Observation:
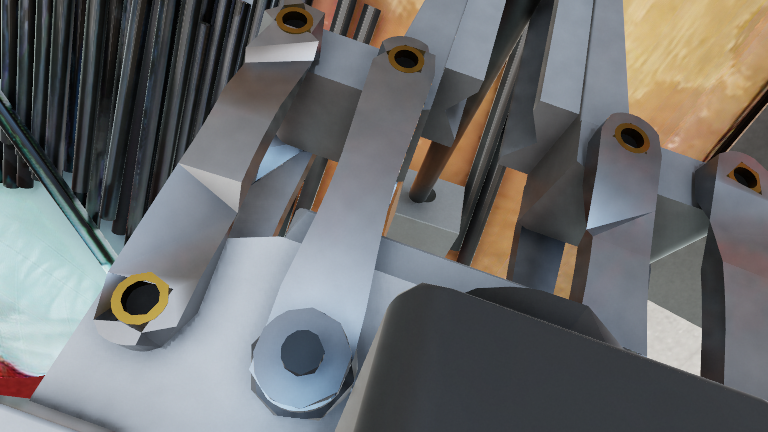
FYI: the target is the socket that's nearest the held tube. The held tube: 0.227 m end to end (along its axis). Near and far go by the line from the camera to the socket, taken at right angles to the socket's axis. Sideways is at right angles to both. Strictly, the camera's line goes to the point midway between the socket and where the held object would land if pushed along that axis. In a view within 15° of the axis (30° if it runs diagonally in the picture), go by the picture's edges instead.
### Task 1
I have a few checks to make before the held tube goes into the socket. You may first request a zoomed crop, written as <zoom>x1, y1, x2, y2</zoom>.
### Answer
<zoom>340, 120, 460, 240</zoom>
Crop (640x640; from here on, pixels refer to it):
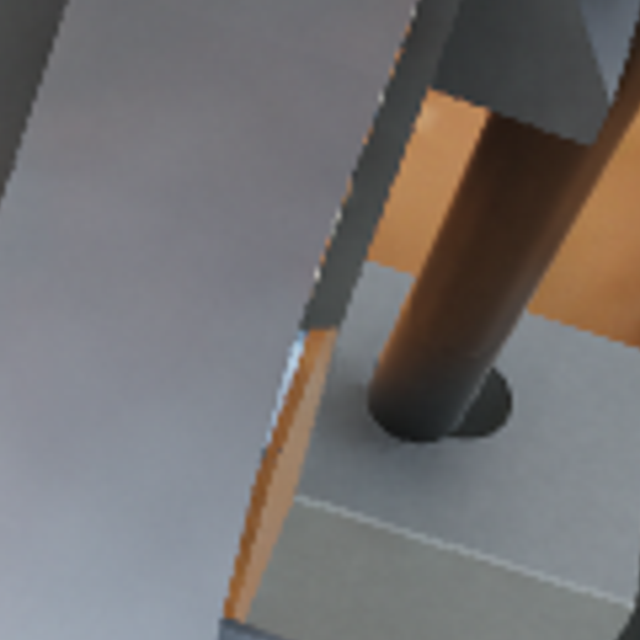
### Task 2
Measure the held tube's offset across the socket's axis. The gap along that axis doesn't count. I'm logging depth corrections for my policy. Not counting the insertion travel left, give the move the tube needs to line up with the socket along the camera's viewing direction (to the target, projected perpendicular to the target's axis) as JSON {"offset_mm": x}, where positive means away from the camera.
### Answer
{"offset_mm": 8.5}
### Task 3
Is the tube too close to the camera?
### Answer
Yes.
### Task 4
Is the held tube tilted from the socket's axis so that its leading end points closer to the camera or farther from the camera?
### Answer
Farther
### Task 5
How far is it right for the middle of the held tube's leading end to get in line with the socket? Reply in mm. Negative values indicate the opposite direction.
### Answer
2.3
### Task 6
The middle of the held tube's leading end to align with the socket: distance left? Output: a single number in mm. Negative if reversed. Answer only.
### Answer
-2.3
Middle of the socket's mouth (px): (443, 387)
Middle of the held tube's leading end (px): (414, 401)
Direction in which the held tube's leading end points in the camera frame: [-0.10, 0.30, 0.95]
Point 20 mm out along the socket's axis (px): (495, 272)
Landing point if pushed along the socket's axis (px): (404, 425)
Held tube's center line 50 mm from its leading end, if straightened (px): (558, 78)
